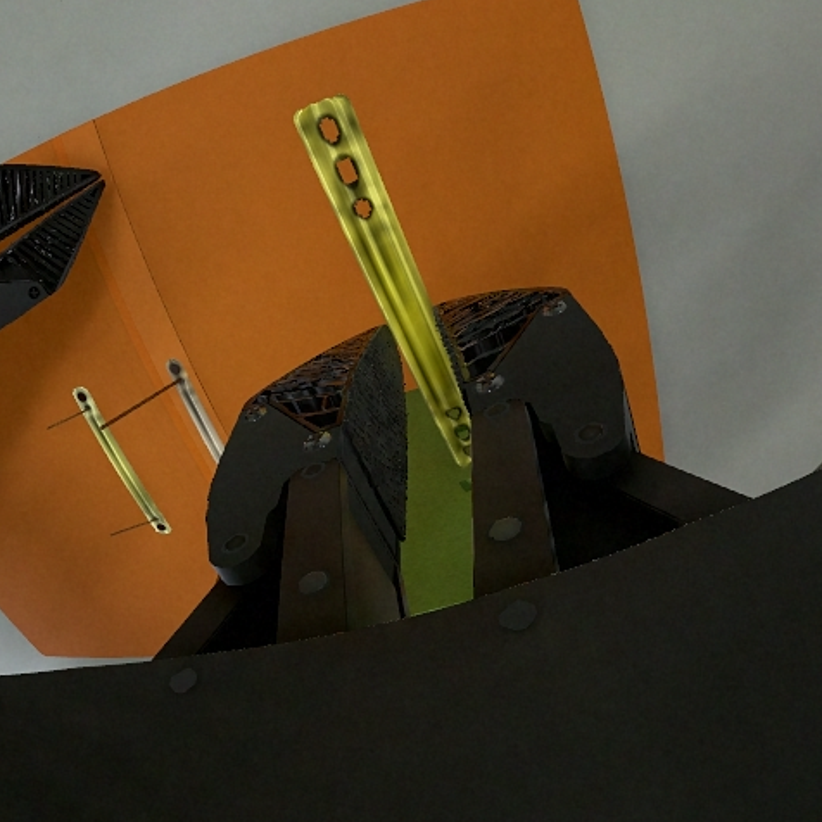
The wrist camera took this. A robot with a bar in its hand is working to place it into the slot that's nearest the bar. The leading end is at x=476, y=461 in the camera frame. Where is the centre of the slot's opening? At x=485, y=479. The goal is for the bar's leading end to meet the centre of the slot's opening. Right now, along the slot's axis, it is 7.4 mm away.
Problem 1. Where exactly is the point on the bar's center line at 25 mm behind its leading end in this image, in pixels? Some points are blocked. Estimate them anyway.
x=457, y=420
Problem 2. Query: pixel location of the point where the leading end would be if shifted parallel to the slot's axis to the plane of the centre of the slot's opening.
x=481, y=476
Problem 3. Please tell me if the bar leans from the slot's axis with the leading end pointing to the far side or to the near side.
Far side
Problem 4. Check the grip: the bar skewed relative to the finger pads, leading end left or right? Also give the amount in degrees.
0°
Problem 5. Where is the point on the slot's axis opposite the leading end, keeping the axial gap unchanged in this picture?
x=479, y=464
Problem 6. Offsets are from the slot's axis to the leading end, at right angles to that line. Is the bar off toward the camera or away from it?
away
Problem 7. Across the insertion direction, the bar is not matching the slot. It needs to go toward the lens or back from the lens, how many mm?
Toward the lens, 2.5 mm.
